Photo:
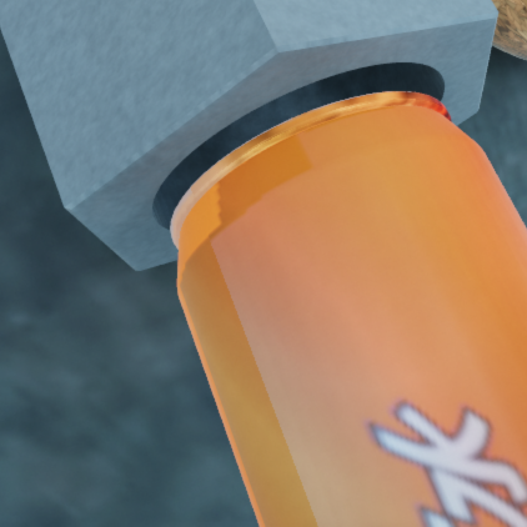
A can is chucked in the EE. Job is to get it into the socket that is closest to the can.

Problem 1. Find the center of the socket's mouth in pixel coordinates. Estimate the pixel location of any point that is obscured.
(305, 153)
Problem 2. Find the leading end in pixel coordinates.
(314, 177)
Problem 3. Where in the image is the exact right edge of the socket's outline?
(444, 85)
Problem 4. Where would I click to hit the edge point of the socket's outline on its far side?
(324, 194)
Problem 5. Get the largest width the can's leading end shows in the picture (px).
303 px
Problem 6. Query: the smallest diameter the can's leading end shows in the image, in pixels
114 px
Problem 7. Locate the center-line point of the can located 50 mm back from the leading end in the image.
(447, 471)
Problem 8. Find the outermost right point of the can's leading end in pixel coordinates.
(448, 115)
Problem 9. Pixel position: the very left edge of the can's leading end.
(176, 242)
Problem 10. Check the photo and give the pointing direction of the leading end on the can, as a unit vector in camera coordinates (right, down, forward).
[-0.42, -0.79, 0.45]
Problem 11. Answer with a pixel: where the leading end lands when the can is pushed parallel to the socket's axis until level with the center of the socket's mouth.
(299, 145)
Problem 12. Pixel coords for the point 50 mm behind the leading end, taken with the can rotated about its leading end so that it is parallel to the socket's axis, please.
(453, 469)
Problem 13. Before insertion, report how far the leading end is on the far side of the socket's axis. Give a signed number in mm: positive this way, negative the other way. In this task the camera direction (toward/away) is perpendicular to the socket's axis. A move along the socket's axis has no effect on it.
-5.2
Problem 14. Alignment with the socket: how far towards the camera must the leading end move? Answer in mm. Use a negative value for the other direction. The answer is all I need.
-5.2
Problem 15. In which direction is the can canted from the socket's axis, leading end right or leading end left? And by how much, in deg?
right, 1°
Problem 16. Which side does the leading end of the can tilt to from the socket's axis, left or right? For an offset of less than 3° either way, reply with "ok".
ok
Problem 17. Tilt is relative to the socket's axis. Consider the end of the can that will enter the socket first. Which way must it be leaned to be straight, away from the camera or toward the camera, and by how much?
Toward the camera, 4°
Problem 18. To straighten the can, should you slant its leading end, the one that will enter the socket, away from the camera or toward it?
toward
